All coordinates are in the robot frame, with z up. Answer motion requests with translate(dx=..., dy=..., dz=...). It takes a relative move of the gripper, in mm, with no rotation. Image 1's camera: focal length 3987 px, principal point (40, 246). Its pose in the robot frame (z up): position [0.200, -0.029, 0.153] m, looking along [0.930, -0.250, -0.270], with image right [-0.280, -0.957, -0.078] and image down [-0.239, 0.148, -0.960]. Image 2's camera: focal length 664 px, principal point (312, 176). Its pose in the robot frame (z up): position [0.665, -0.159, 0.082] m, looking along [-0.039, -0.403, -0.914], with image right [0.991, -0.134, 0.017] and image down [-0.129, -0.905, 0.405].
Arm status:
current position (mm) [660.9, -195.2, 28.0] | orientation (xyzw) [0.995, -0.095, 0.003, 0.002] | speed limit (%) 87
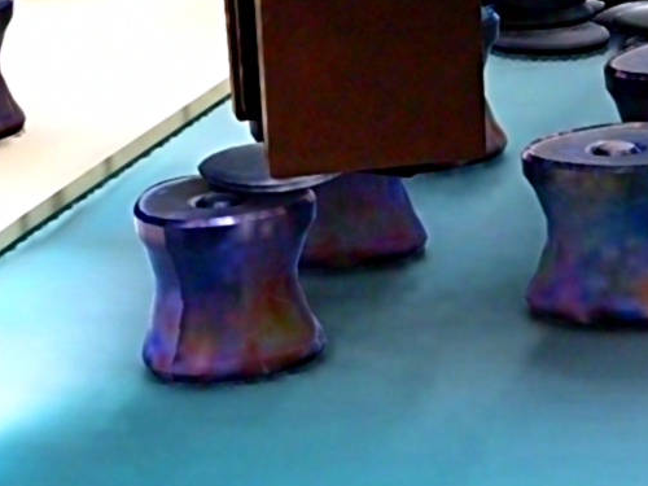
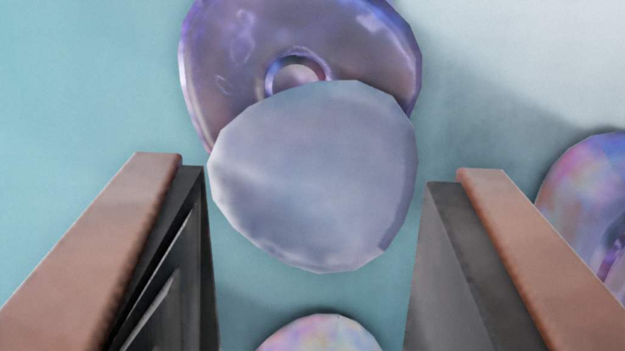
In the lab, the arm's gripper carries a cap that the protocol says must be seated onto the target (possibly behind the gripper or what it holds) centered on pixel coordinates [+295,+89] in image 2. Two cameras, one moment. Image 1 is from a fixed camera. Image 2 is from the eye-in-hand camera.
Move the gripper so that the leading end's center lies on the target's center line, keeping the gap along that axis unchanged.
translate(dx=-1.0, dy=8.4, dz=0.0)

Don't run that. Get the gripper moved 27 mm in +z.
translate(dx=0.0, dy=0.0, dz=27.0)
